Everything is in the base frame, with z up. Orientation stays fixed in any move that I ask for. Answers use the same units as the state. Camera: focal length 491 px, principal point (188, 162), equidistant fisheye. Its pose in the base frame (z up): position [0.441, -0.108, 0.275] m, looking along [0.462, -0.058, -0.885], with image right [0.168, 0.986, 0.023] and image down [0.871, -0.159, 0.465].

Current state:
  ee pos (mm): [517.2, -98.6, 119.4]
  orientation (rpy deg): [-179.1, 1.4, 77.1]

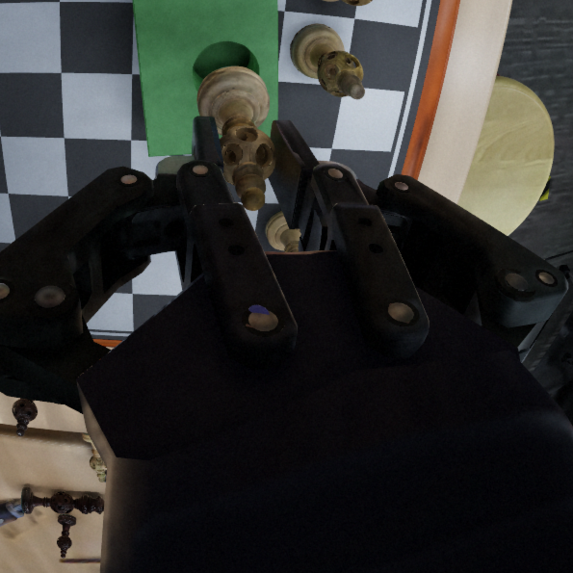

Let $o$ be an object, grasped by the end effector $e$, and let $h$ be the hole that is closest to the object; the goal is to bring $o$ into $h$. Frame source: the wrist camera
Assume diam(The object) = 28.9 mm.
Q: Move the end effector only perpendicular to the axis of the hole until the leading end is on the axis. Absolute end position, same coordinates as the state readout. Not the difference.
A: [517.3, -98.1, 119.4]
